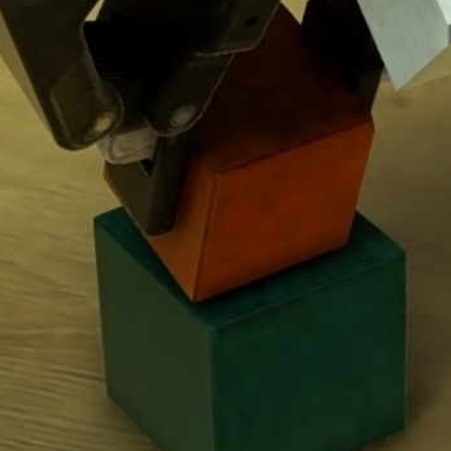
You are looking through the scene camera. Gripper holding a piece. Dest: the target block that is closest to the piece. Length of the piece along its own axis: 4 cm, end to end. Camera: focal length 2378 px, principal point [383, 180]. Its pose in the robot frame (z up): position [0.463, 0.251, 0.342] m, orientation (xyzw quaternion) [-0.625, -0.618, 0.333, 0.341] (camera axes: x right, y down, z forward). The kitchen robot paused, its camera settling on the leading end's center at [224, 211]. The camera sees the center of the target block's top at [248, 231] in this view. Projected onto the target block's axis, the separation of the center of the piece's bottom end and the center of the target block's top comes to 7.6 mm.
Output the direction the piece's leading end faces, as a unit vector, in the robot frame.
[-0.24, -0.17, -0.95]
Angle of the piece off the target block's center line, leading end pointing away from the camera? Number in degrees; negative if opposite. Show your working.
If it were straight, the piece would be seen about 56° from end-on
It's seen about 42° from end-on
Its top leans 56 - 42 = 14° towards the camera, so its leading end points away from the camera
=> 14
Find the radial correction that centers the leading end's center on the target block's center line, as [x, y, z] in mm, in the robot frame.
[-3.5, 4.8, 0.0]
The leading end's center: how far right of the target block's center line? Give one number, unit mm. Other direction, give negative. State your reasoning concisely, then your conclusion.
Leading end at [224, 211], target block at [248, 231]
Gap along the axis ≈ 7.6 mm
Pushed straight on, it lands at [225, 240]
Its miss has a component of 23.0 px left
Scale that way ≈ 4.63 px/mm
Offset = 23.0 / 4.63 = 5.0 mm
=> -5.0
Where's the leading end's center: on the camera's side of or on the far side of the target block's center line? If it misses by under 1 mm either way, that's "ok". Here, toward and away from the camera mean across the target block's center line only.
Camera's side
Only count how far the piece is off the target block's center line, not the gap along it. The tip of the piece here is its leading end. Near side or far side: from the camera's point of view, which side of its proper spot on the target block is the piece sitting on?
Near side
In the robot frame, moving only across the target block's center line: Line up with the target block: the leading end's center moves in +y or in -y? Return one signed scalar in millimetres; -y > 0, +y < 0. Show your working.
Move right ≈ 5.0 mm, along [-0.06, 1.00, 0.00]
Move away from the camera ≈ 3.2 mm, along [-1.00, -0.06, 0.00]
y: 5.0 × 1.0 + 3.2 × -0.06 = 4.8 mm
=> -4.8
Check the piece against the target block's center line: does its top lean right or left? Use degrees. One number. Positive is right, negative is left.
9
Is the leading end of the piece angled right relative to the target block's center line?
No
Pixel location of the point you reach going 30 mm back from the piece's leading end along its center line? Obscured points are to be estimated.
[243, 115]
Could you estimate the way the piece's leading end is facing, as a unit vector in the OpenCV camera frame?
[-0.18, 0.67, 0.72]
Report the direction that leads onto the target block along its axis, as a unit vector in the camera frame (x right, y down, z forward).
[-0.01, 0.84, 0.55]
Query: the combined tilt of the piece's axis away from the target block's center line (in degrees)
17°
